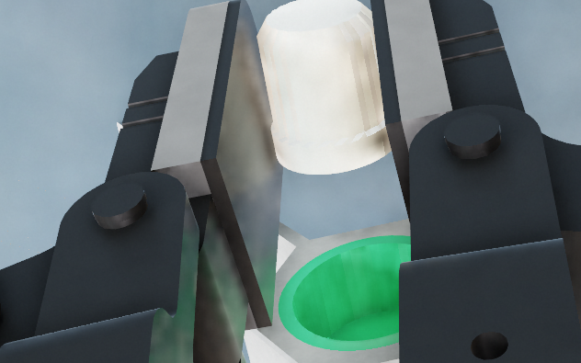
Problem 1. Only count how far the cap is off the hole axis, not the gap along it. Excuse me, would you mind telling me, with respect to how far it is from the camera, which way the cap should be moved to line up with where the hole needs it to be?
Nearer the camera

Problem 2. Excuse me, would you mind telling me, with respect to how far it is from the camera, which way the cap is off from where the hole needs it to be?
Too far from the camera

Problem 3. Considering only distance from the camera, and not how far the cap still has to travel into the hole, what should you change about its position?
Move it closer to the camera
